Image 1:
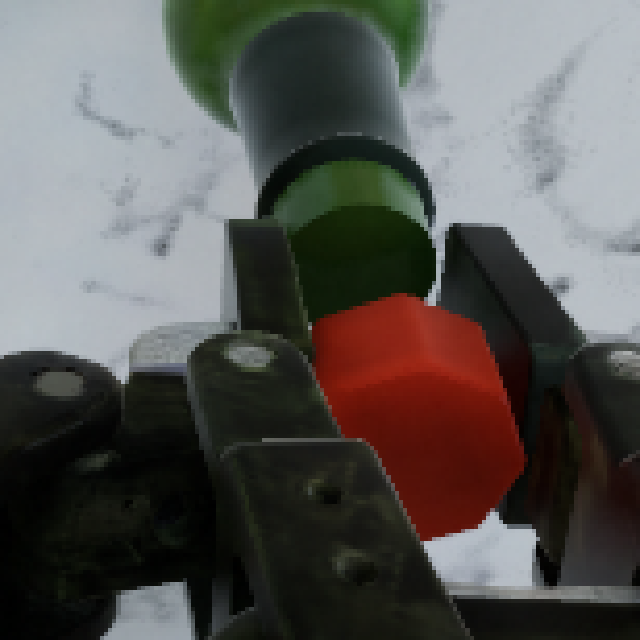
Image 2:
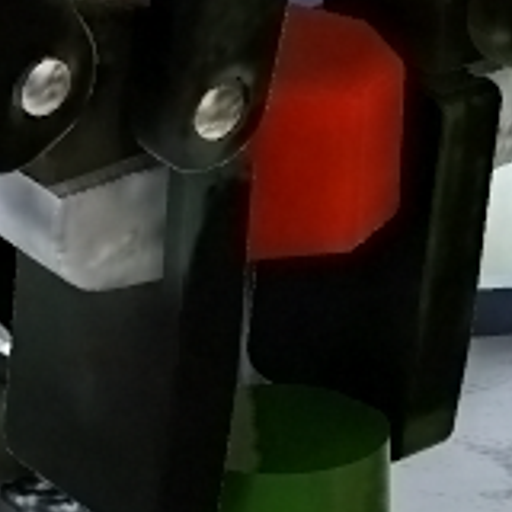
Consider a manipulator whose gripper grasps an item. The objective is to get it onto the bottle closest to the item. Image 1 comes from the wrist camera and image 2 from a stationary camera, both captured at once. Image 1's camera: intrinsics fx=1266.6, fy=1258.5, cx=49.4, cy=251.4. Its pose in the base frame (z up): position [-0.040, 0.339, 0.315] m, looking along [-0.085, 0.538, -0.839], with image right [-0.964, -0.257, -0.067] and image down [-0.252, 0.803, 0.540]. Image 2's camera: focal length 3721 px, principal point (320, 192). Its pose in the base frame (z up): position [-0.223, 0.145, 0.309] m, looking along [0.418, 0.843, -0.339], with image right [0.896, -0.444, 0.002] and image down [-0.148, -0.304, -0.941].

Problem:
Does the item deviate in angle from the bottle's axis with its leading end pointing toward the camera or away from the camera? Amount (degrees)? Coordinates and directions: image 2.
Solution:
5° away
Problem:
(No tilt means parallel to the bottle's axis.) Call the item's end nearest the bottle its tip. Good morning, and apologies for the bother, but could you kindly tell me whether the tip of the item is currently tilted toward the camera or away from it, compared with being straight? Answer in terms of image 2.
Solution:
Away
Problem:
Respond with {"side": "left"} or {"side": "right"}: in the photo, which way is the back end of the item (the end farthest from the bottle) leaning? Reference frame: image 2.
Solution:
{"side": "right"}
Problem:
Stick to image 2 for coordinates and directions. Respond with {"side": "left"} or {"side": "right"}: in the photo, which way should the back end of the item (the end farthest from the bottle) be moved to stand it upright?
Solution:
{"side": "left"}
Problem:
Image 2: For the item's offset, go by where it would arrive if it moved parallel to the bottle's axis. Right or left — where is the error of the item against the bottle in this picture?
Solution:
Left
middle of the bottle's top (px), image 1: (357, 272)
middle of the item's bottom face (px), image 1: (388, 387)
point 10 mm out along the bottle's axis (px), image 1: (368, 317)
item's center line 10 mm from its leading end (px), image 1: (404, 438)
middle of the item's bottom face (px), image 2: (254, 200)
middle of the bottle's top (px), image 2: (277, 427)
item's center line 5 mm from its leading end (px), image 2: (258, 148)
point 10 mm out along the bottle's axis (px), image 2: (277, 322)
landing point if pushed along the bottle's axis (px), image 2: (255, 423)
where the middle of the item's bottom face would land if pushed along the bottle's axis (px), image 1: (362, 284)
